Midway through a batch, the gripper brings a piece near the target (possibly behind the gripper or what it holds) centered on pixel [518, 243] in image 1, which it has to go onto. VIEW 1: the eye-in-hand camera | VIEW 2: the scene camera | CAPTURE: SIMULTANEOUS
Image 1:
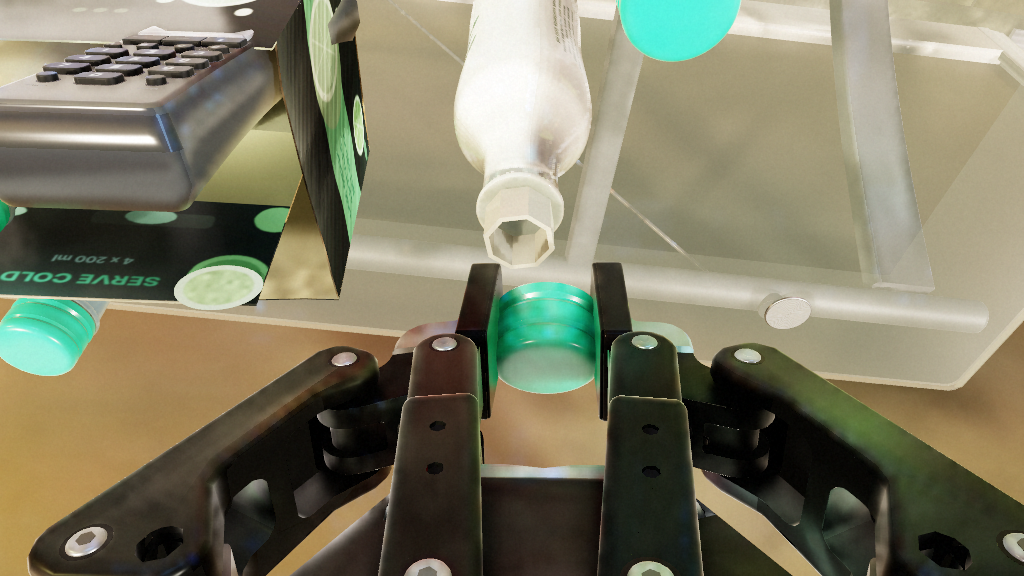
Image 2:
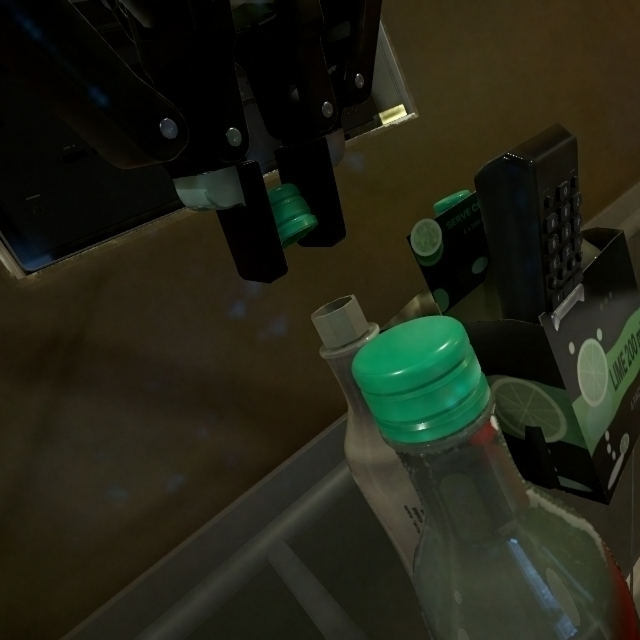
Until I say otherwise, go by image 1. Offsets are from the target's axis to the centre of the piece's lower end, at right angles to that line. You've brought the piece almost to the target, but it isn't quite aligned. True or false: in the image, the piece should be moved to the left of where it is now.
True
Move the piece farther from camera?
Yes
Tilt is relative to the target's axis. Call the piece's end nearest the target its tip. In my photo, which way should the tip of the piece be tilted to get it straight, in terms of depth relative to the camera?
Away from the camera
